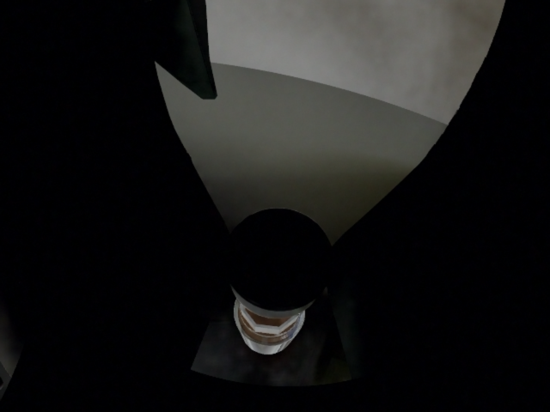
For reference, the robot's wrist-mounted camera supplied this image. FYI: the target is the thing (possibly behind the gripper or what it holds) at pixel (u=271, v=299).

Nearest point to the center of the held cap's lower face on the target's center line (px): (274, 276)
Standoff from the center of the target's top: 33 mm
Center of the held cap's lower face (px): (276, 271)
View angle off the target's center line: 16°
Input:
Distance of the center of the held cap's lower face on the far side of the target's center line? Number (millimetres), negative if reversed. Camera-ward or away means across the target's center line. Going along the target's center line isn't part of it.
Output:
2
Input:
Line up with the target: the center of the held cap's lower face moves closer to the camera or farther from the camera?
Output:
Closer
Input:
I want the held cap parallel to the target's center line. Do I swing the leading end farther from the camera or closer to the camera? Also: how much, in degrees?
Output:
Closer, 5°
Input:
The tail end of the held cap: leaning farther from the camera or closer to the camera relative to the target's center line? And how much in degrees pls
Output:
Closer, 5°
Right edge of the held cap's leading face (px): (323, 278)
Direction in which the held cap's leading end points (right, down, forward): [-0.05, 0.50, 0.86]
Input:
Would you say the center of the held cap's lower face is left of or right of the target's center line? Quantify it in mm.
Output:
Right, 1 mm
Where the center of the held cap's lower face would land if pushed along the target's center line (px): (272, 295)
